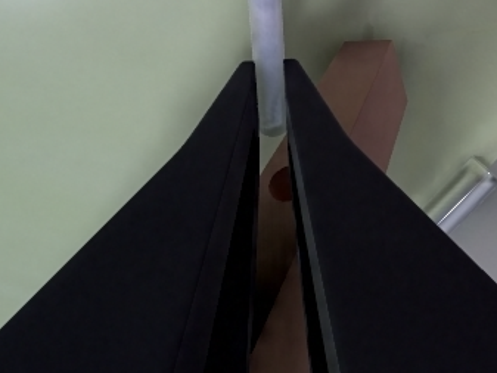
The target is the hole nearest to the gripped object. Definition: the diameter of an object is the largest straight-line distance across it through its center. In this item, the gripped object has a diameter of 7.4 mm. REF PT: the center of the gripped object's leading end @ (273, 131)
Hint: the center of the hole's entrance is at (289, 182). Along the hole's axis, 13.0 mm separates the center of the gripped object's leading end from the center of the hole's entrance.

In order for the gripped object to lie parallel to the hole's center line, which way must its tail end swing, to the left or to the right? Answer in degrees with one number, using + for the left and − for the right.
+16

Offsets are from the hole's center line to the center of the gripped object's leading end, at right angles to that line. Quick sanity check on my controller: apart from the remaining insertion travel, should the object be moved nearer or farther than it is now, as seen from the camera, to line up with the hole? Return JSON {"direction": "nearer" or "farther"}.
{"direction": "nearer"}

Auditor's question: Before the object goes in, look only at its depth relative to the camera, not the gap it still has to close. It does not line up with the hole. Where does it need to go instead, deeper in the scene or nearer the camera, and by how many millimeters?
Nearer the camera, 3.5 mm

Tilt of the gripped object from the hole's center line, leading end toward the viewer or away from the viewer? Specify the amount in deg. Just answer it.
Toward, 1°

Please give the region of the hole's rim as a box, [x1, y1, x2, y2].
[268, 164, 310, 201]

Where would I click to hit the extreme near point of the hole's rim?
(296, 199)

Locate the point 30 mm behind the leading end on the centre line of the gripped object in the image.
(265, 15)

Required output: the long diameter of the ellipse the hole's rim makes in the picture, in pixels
44 px

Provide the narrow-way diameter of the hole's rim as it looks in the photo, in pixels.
33 px

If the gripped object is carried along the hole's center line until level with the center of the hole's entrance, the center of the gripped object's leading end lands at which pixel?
(289, 170)

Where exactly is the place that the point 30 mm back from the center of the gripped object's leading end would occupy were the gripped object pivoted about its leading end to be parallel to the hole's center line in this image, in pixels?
(230, 25)

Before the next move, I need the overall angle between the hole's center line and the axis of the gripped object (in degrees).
16°
